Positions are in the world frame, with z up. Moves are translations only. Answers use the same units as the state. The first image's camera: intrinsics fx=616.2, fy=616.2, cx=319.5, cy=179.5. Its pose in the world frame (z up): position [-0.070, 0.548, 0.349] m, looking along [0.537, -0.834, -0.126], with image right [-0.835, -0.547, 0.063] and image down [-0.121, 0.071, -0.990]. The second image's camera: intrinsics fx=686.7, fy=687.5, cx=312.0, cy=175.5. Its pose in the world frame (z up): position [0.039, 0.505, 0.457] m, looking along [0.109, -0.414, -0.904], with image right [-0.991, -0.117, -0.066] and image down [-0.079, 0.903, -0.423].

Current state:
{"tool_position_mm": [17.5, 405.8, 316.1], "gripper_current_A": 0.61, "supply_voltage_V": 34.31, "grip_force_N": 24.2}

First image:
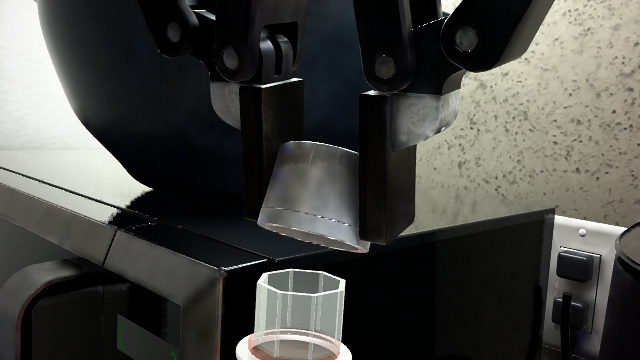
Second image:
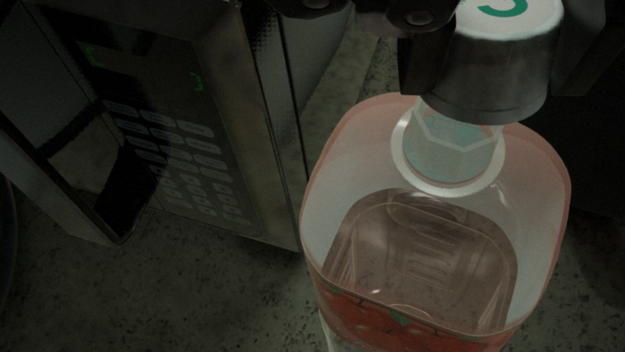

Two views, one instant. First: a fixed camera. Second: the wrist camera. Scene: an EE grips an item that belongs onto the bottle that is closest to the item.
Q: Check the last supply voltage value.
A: 34.31 V
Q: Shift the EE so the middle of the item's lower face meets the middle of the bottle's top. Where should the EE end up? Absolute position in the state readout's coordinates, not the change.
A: [20.4, 404.9, 303.4]
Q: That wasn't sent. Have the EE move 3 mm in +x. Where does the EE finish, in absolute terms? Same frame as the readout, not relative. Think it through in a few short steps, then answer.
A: Now at [17.5, 405.8, 316.1]
Move by [3.0, 0.0, 0.0]
x: 17.5 + 3.0 = 20.5
y: 405.8 + 0.0 = 405.8
z: 316.1 + 0.0 = 316.1
Answer: [20.5, 405.8, 316.1]
